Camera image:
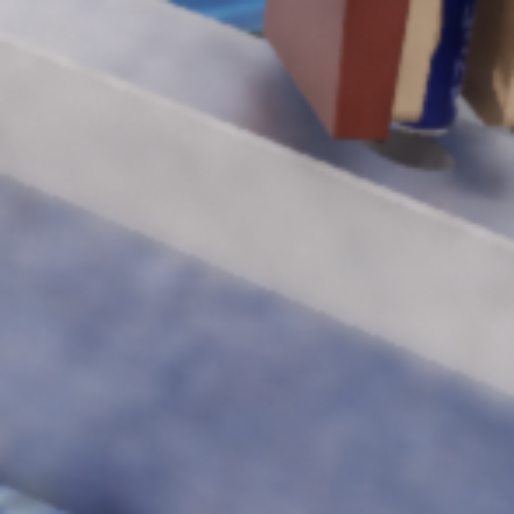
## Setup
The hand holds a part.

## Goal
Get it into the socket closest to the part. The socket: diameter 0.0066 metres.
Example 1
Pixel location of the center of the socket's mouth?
(406, 148)

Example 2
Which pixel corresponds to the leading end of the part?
(417, 123)

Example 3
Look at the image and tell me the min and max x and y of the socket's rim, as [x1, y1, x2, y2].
[359, 127, 453, 170]

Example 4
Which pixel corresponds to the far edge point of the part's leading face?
(421, 113)

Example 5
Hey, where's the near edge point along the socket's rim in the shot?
(401, 164)

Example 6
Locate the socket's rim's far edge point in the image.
(411, 133)

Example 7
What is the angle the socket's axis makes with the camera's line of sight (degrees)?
70 deg

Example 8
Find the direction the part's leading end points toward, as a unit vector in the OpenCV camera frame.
[-0.13, 0.93, 0.34]

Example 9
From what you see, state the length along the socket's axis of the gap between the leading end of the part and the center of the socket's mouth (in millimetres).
2 mm

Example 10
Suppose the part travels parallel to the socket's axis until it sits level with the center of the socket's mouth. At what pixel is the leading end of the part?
(409, 148)

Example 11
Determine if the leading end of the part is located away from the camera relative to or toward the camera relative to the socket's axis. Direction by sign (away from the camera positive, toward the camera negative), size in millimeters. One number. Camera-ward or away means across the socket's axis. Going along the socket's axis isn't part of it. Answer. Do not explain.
0

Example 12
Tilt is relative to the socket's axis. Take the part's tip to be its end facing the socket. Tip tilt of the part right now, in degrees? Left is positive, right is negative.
-8°

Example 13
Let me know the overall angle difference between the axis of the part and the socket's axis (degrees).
8 deg
